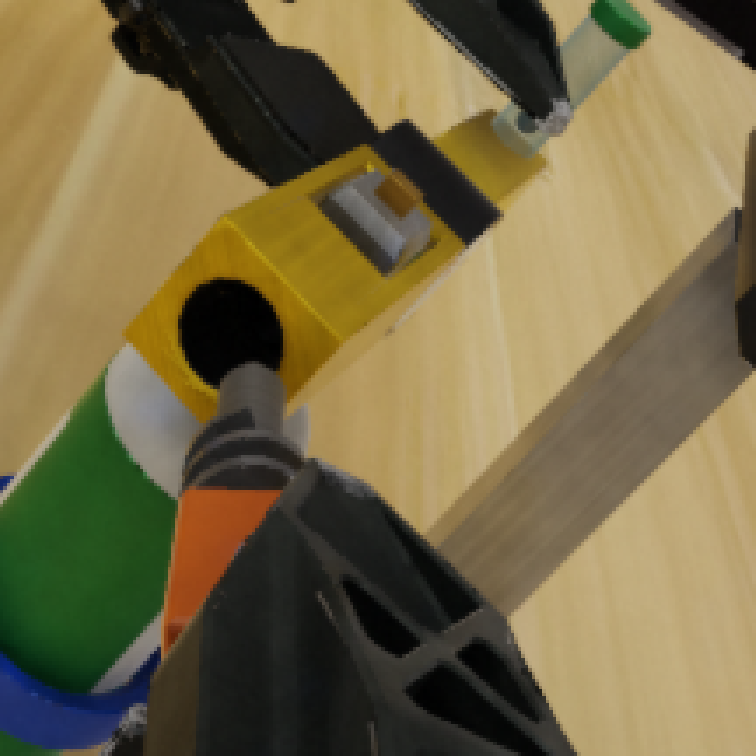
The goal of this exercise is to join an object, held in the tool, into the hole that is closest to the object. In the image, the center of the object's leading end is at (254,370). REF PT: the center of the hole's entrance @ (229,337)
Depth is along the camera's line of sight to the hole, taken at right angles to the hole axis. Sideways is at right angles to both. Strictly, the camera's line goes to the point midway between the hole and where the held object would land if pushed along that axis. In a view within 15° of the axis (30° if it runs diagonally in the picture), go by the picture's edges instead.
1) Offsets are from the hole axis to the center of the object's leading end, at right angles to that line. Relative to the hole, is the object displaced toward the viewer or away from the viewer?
Toward the viewer
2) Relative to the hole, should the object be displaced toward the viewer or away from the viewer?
Away from the viewer
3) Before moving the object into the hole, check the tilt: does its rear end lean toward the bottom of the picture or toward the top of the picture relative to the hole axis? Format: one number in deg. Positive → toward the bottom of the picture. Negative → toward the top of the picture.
25
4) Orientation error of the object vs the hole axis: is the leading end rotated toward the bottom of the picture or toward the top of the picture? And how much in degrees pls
up, 25 degrees
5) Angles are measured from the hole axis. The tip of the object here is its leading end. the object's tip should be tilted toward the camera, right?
yes
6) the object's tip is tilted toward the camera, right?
no
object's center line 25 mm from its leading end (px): (241,528)
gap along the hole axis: 3.9 mm
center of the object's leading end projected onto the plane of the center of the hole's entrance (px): (270,358)
